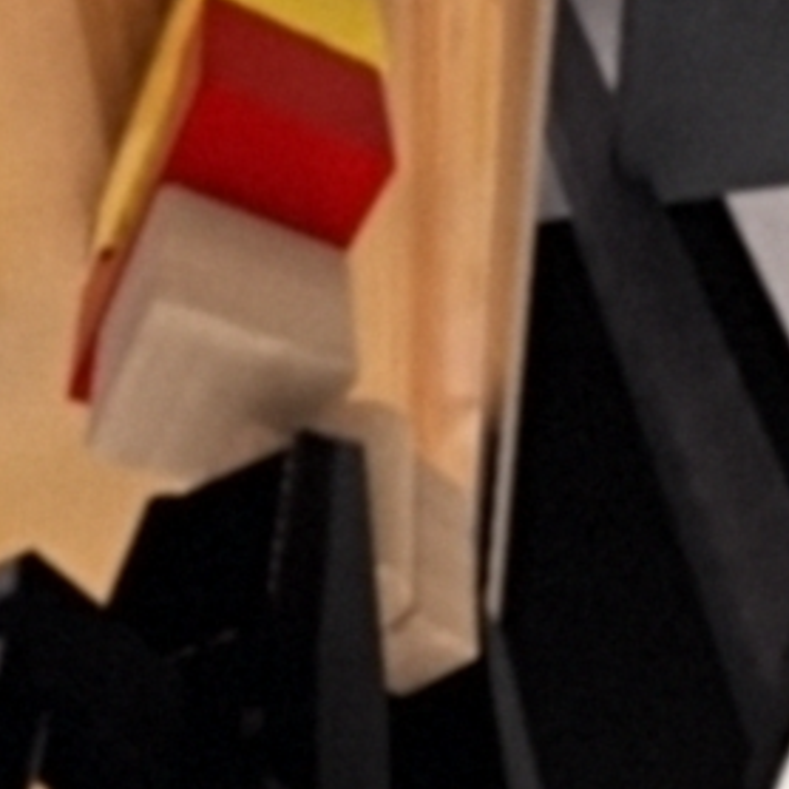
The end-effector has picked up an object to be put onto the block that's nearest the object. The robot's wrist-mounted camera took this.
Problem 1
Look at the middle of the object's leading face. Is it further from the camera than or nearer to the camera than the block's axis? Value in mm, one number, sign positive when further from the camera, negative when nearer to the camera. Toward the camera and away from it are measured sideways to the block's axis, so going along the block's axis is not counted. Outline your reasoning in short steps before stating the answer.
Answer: Leading end at (340, 477), block at (220, 419)
Gap along the axis ≈ 10.5 mm
Pushed straight on, it lands at (335, 422)
Its miss has a component of 7.0 px further from the camera
Scale that way ≈ 5.5 px/mm
Offset = 7.0 / 5.5 = 1.3 mm
Answer: +1.3

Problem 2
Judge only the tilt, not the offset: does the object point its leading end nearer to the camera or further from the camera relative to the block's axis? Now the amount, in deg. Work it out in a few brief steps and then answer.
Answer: If it were straight, the object would be seen about 45° from end-on
It's seen about 48° from end-on
Its back end leans 48 - 45 = 3° further from the camera, so its leading end points nearer to the camera
Answer: Nearer, 3 degrees

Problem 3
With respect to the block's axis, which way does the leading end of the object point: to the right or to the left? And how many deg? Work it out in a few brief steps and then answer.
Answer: Leading end at (340, 477)
10 mm back along its center line: (336, 536)
If it were straight, that would be at (345, 533)
The difference has a component of 8.5 px to the left
At about 8.03 px/mm, that's 8.5 / 8.03 = 1.1 mm
Its back end leans asin(1.1 / 10) = 6° that way, so its leading end points to the right
Answer: Right, 6 degrees

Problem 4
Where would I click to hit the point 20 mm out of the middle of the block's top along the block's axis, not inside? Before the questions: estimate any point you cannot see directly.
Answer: (219, 529)

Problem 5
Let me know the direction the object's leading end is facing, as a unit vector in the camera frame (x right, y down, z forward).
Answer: [0.04, -0.77, 0.64]

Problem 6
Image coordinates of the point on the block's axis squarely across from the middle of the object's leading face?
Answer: (220, 474)
